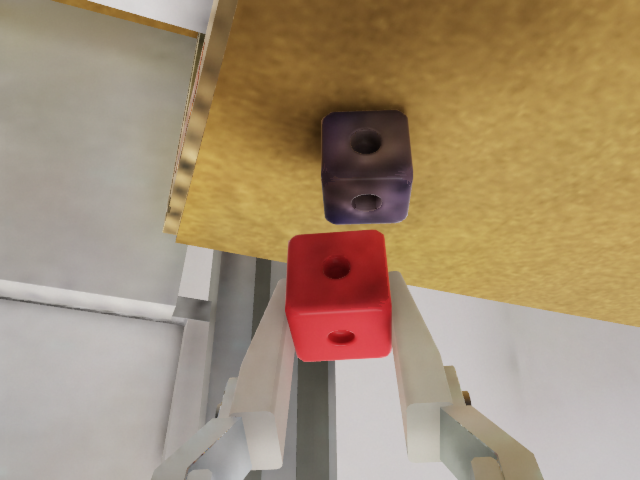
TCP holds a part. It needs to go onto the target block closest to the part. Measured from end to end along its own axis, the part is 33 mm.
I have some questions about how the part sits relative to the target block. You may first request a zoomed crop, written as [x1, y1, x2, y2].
[170, 70, 470, 370]
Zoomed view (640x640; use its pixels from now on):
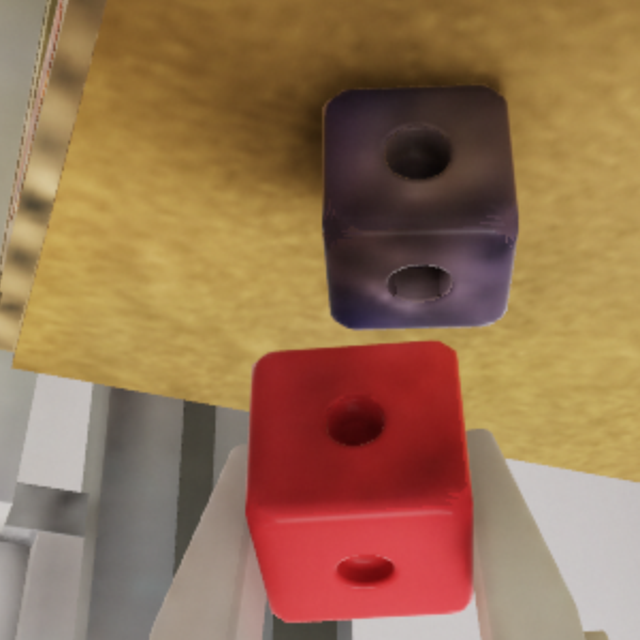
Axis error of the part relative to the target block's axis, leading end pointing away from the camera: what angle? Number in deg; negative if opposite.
10
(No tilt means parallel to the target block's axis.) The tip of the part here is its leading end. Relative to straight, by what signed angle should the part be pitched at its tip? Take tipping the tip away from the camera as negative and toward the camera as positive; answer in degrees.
+10°
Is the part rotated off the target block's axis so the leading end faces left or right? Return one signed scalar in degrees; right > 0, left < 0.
-1
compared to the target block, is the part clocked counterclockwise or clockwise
counterclockwise
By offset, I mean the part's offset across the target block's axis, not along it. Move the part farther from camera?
Yes
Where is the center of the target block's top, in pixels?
(420,285)
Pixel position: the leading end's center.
(360,402)
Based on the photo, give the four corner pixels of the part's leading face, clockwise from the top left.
(252,346), (453,332), (456,452), (277,463)
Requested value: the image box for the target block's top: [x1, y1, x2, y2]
[325, 228, 518, 335]
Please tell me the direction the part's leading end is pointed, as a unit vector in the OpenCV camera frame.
[0.00, -0.76, 0.65]
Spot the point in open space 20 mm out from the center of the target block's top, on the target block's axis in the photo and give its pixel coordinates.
(424,381)
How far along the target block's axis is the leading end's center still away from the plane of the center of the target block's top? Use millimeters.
24.9 mm
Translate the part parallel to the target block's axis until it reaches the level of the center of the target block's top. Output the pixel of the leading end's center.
(358,281)
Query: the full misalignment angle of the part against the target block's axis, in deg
10°
